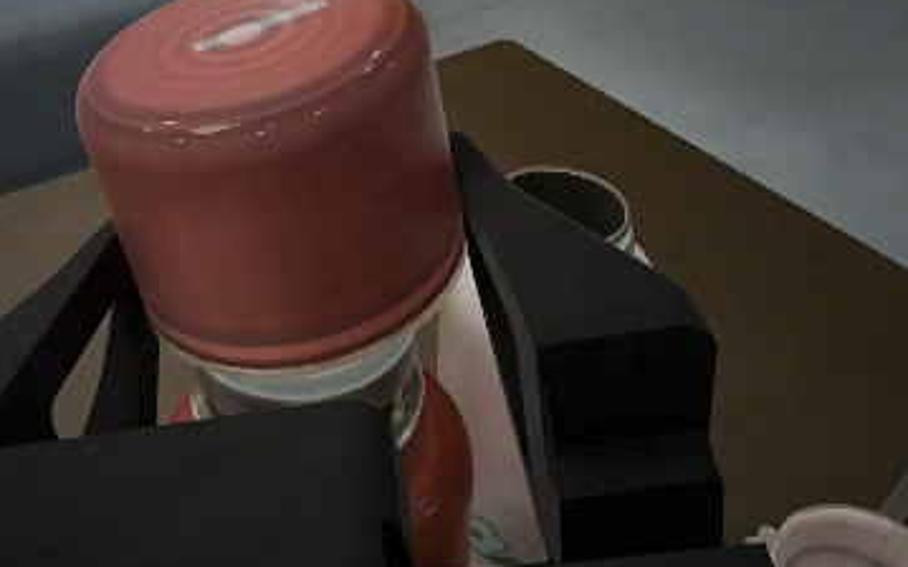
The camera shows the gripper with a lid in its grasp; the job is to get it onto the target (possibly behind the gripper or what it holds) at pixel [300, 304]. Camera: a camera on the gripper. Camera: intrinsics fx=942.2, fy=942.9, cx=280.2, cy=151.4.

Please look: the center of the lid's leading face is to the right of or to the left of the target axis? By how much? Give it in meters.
Right, 0.0011 m

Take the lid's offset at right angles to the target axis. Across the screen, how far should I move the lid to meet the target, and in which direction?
1.1 mm to the left

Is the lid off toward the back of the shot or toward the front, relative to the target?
Toward the front

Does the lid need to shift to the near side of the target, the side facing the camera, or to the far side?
far

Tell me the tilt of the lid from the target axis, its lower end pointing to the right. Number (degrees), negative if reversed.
9.4

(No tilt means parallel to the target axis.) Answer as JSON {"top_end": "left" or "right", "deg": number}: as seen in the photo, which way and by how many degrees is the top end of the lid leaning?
{"top_end": "left", "deg": 9.4}

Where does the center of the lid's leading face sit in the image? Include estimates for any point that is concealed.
[302, 257]

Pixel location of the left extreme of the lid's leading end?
[146, 288]

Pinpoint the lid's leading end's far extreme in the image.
[297, 169]

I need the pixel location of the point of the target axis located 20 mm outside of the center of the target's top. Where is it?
[295, 233]

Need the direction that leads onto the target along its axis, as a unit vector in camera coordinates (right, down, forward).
[0.06, 0.84, 0.54]

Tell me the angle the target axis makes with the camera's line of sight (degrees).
47.7°

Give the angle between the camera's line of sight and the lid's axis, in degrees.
52.4°

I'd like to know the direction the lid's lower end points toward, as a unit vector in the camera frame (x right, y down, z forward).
[0.22, 0.83, 0.52]

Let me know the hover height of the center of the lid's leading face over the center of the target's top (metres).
0.0249 m

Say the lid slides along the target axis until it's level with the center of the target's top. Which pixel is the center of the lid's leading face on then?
[308, 349]

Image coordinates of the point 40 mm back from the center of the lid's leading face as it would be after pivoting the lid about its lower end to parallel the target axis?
[291, 77]
